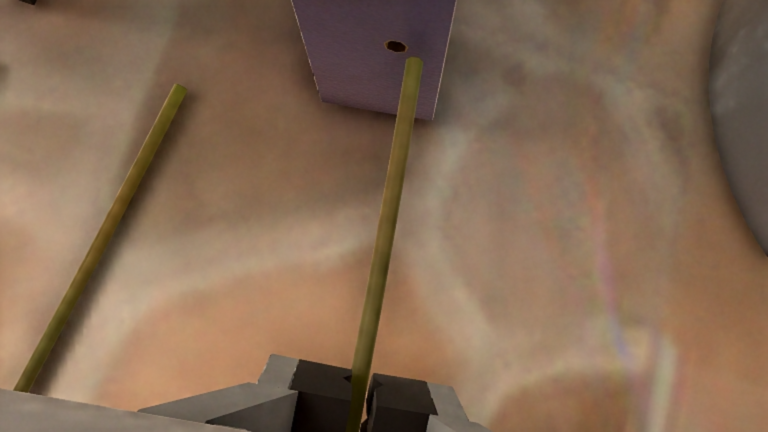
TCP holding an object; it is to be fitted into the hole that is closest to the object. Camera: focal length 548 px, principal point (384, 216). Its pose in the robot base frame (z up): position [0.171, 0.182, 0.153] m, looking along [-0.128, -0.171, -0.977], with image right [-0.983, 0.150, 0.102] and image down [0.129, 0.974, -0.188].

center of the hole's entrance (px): (395, 46)
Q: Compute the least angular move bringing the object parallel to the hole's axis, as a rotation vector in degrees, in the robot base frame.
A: [-5, 2, 0]
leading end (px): (414, 61)
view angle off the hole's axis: 61 degrees
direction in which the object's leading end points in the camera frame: [0.17, -0.94, 0.29]
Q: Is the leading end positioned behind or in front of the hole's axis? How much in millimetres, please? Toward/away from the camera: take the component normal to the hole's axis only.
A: 1 mm in front
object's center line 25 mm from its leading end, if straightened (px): (394, 168)
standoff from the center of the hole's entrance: 3 mm
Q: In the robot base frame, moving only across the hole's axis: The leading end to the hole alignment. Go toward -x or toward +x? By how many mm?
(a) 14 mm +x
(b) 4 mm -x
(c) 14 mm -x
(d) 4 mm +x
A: d
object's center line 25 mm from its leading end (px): (396, 164)
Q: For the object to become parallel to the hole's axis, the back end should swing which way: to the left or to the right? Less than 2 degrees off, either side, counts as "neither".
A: neither
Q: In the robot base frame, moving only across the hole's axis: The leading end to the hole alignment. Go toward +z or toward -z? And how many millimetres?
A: 1 mm -z
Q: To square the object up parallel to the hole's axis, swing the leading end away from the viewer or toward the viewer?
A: toward
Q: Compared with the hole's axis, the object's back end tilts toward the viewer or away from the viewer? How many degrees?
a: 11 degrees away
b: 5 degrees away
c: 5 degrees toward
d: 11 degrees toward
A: c
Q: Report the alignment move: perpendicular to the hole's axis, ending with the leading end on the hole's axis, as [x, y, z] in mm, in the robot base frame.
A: [4.5, -1.5, -0.8]
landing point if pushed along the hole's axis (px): (417, 49)
